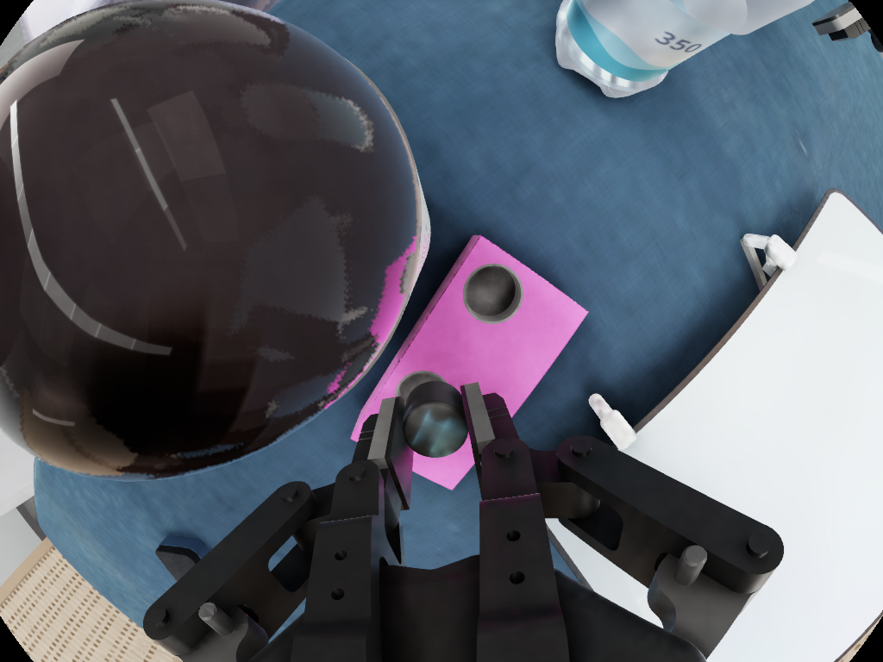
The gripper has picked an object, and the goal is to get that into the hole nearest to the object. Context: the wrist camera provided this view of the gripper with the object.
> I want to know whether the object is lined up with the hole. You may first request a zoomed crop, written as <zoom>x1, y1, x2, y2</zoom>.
<zoom>360, 310, 520, 470</zoom>
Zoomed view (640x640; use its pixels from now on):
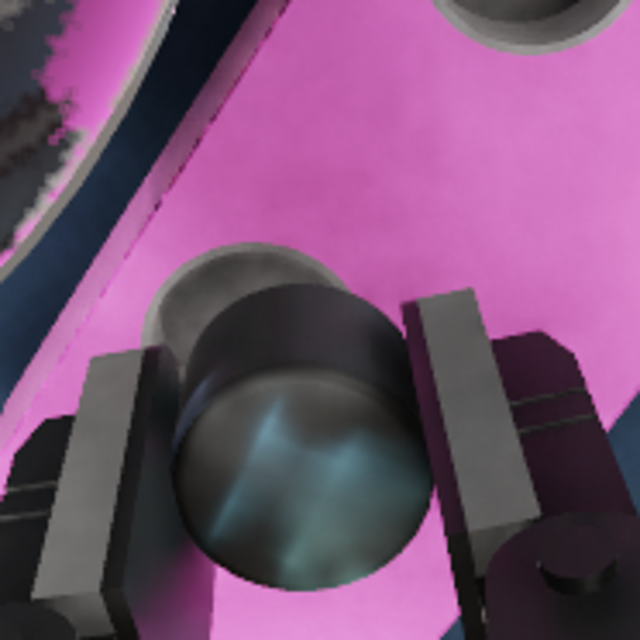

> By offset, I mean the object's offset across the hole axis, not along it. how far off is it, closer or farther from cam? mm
closer, 6 mm

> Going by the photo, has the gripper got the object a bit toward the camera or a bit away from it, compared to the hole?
A bit toward the camera, 6 mm.

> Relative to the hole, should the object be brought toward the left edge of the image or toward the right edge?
It should be brought toward the left edge.

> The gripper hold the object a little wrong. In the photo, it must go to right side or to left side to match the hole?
Left side

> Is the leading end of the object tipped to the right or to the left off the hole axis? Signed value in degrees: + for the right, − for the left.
0

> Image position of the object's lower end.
[301, 391]

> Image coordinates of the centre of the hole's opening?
[254, 348]

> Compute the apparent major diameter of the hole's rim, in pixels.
209 px

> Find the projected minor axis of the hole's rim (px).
188 px

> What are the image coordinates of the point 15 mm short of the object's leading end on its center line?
[301, 470]

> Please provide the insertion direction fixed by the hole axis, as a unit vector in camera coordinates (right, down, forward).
[-0.02, -0.26, 0.97]

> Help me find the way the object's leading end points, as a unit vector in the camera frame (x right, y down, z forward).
[-0.02, -0.25, 0.97]

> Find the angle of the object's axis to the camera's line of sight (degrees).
27°

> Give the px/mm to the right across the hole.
9.1

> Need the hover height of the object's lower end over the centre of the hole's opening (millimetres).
22 mm

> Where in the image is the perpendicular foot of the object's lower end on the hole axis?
[248, 445]

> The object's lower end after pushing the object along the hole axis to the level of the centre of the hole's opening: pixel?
[301, 300]
